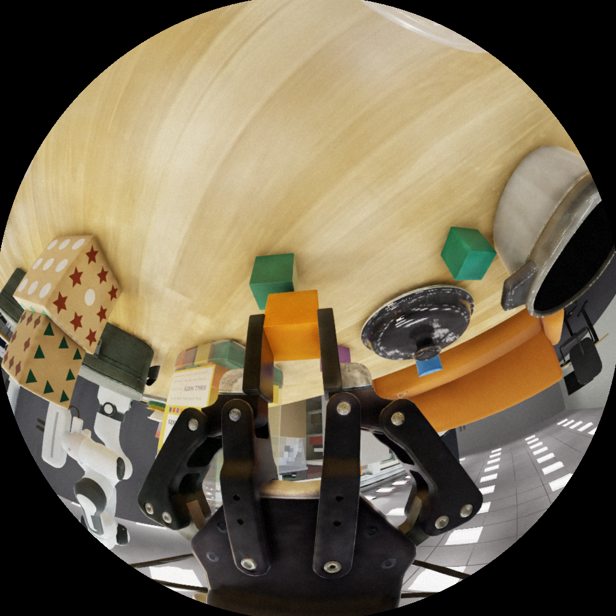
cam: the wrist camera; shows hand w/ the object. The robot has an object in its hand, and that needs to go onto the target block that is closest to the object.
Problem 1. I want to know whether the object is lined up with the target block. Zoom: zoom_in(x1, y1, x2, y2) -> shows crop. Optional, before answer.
zoom_in(200, 270, 360, 430)
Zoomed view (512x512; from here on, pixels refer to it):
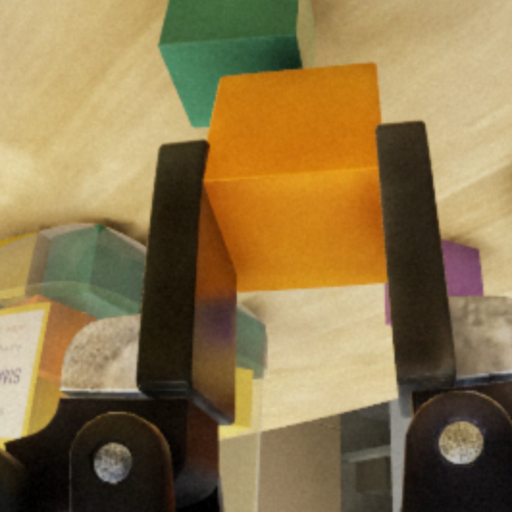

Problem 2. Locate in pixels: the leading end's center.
[307, 127]

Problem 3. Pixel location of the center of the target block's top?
[238, 86]

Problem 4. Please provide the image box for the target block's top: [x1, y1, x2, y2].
[155, 35, 314, 130]

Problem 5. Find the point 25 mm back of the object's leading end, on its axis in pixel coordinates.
[303, 235]

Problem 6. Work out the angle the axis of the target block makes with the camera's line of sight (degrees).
51°

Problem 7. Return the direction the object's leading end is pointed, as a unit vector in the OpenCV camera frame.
[-0.01, -0.64, 0.77]

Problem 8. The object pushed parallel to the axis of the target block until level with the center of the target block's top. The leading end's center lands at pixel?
[309, 79]

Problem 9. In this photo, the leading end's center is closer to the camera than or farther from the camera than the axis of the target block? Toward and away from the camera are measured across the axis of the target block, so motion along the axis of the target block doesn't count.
Closer

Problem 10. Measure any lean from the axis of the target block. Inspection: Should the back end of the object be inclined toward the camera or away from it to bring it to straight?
The back end should be inclined 14° away from the camera.

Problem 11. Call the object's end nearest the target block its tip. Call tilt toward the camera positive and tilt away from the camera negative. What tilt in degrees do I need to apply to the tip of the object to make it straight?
+14°

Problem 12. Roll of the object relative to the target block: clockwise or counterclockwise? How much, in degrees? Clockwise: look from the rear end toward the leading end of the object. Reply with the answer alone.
Counterclockwise, 1°

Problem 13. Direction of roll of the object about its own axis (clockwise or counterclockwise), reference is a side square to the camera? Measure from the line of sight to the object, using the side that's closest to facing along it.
Counterclockwise

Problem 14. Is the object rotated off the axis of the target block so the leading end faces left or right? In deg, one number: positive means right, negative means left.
1

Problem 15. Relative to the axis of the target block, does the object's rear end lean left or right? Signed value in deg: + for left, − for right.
1

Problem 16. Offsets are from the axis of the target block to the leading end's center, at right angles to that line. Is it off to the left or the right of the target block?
right
